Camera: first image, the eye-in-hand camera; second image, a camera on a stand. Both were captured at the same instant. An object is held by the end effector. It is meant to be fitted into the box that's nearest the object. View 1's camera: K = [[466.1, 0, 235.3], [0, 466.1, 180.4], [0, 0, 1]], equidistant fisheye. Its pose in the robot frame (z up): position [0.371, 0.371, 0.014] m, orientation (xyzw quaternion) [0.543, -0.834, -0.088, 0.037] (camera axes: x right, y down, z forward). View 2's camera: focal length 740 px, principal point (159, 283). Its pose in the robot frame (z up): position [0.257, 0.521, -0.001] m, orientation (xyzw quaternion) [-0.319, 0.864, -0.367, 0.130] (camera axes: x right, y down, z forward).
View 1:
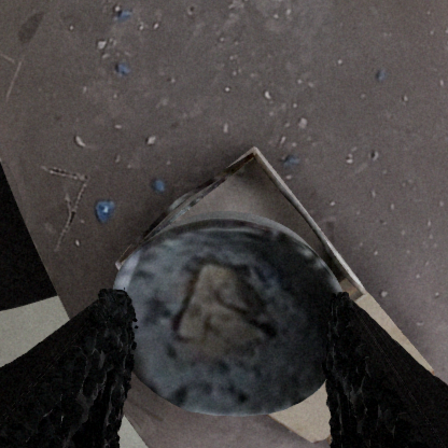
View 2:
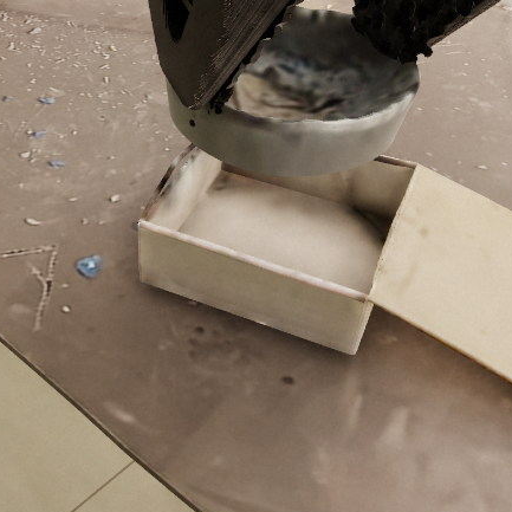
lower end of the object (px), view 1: (228, 305)
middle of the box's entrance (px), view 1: (241, 283)
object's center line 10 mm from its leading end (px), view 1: (226, 326)
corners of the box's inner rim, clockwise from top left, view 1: (117, 264), (255, 156), (364, 296), (230, 385)
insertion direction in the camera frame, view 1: [0.03, -0.19, 0.98]
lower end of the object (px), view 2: (280, 114)
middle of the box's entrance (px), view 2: (286, 193)
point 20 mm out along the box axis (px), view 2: (298, 119)
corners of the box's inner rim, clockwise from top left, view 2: (224, 116), (418, 166), (367, 295), (141, 223)
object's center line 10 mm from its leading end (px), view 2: (287, 72)
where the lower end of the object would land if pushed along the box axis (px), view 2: (270, 189)
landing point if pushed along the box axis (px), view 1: (231, 273)
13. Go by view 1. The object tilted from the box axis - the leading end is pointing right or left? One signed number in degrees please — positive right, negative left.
-1
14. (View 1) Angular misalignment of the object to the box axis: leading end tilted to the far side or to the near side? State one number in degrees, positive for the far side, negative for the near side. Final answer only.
-1
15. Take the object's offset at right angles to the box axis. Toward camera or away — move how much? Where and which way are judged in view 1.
2.6 mm away from the camera.
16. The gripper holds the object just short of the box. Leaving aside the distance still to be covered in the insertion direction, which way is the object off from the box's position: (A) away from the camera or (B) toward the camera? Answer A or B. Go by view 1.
B
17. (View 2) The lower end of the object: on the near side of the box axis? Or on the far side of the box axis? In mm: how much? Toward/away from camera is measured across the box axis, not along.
0.6 mm to the far side
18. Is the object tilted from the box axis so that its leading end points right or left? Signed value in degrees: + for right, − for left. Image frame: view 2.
-1
